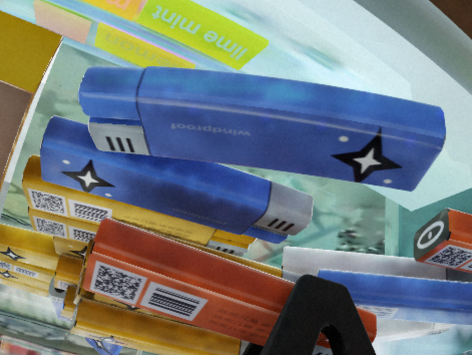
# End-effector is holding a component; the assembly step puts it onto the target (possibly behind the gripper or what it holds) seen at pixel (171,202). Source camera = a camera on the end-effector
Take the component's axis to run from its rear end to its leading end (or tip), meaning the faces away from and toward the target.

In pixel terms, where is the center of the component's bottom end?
(237, 283)

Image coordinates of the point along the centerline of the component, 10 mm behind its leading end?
(231, 314)

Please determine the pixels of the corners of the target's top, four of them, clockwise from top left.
(38, 145), (311, 227), (278, 249), (40, 182)

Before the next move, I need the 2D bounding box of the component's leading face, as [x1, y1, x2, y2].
[94, 211, 378, 335]

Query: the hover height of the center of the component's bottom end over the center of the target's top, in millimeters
21.0

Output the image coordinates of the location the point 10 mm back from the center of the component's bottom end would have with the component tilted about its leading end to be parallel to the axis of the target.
(231, 317)

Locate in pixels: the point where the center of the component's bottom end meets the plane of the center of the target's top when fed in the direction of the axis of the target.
(247, 217)

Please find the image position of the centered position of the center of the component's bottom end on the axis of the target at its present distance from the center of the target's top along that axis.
(156, 268)

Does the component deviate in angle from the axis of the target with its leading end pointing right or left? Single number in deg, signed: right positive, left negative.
2

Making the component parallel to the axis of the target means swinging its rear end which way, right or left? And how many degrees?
2° right

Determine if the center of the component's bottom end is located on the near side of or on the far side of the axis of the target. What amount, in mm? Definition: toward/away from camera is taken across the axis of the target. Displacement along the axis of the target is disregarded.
0.3 mm to the far side

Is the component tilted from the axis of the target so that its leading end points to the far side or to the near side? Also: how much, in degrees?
14° to the far side

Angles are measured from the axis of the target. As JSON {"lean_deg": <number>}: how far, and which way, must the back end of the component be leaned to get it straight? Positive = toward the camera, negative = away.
{"lean_deg": -14}
